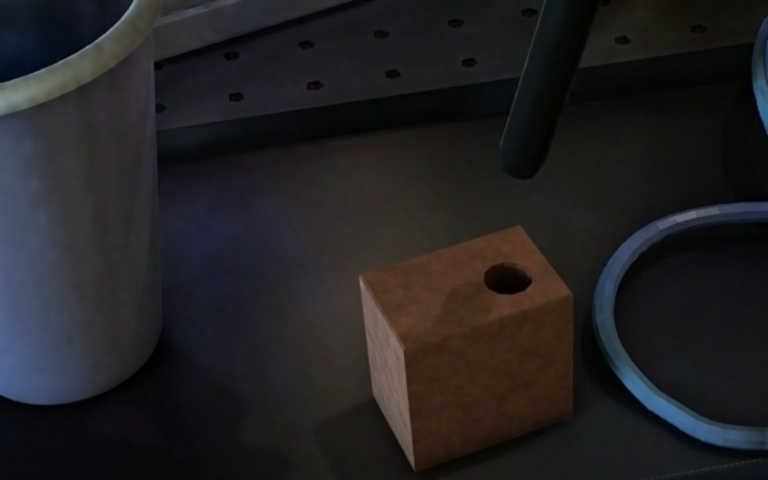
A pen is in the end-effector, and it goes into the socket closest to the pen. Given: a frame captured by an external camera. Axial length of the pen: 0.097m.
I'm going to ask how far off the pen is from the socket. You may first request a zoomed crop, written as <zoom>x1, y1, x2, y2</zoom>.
<zoom>350, 10, 700, 360</zoom>
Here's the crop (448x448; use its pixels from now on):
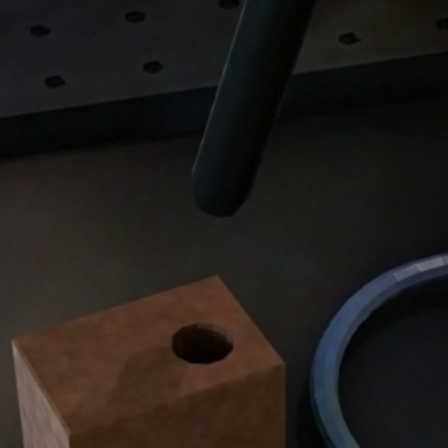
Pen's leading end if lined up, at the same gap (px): [198, 212]
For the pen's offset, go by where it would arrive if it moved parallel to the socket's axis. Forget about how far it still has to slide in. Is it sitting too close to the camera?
No
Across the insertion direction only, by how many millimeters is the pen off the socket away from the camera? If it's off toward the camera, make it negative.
+3.4 mm
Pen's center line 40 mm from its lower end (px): [276, 17]
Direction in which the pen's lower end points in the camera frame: [-0.17, 0.69, 0.70]
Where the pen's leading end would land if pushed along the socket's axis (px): [219, 330]
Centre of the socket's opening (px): [202, 343]
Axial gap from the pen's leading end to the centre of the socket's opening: 30.2 mm
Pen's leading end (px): [216, 199]
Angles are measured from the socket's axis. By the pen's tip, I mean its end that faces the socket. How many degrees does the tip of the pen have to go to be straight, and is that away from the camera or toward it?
5°, toward the camera
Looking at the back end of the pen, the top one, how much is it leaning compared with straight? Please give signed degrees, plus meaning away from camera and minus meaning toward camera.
-5°
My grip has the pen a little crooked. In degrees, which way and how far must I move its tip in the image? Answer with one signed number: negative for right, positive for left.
-15°
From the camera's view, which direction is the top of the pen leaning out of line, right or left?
Right
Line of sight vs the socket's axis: 49°
